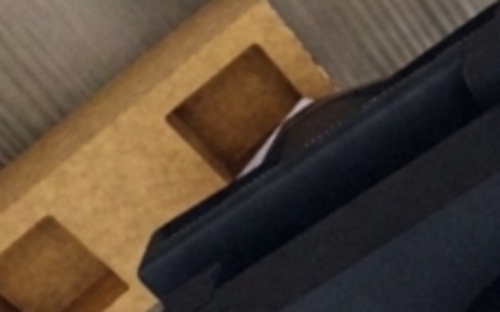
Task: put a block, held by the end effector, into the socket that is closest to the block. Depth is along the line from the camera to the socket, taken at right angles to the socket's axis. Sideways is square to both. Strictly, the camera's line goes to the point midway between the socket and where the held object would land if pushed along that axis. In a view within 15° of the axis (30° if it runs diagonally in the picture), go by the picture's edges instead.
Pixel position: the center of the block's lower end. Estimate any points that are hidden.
[305, 175]
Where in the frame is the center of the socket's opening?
[246, 119]
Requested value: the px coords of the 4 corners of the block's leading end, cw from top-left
[303, 95], [375, 165], [308, 257], [228, 187]
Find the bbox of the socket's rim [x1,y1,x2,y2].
[162, 40, 323, 195]
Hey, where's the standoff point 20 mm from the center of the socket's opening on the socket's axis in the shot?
[261, 147]
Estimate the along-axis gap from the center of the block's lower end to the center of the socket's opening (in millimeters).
8.4 mm
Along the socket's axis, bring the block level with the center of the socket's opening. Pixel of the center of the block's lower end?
[297, 163]
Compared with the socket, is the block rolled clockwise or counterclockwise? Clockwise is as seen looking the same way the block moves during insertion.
counterclockwise
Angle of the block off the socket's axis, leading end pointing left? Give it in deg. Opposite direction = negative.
13.2
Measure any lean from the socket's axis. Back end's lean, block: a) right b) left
a
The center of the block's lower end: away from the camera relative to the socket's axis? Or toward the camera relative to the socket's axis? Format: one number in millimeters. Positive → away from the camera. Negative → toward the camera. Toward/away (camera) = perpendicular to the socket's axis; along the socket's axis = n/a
19.1
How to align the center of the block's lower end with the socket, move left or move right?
left
